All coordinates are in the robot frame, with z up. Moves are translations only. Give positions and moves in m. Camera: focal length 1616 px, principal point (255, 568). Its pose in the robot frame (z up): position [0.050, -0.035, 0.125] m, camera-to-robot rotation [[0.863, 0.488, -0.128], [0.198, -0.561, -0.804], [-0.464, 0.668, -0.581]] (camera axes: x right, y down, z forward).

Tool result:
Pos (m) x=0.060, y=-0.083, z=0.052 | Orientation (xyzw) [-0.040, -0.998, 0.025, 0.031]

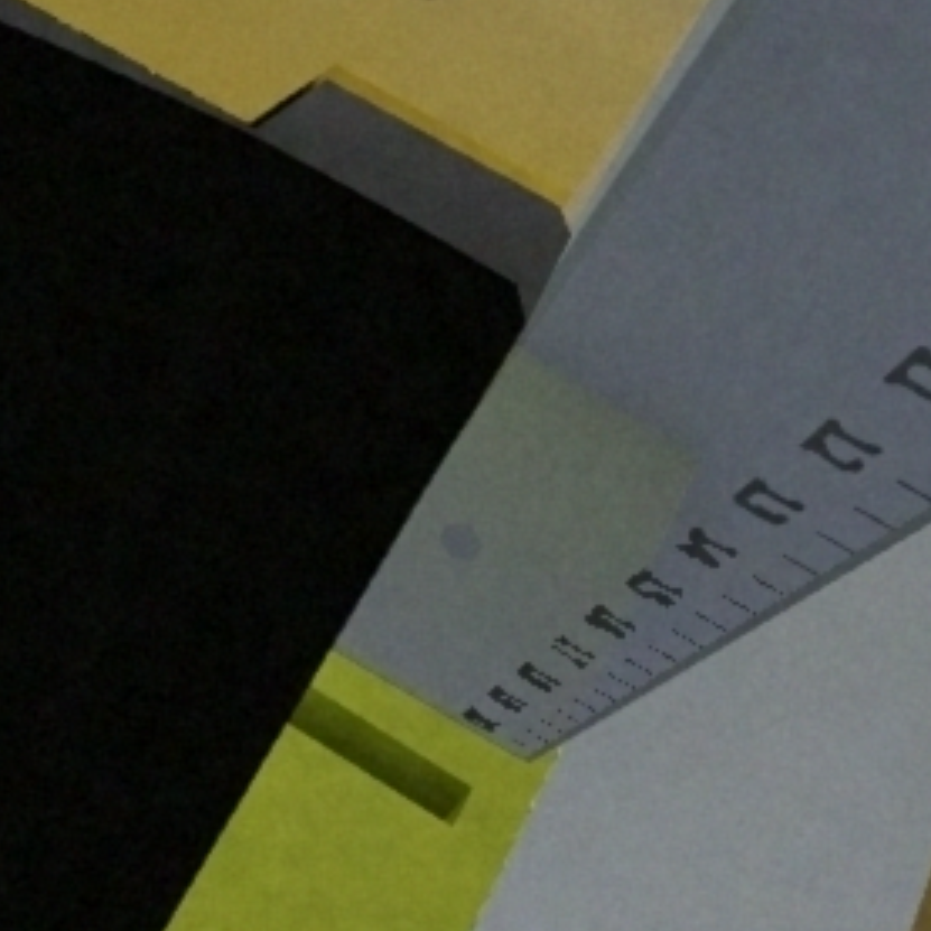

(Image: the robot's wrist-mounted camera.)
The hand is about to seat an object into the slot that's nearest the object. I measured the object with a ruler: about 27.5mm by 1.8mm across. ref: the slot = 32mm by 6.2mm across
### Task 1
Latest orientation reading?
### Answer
[-0.040, -0.998, 0.025, 0.031]
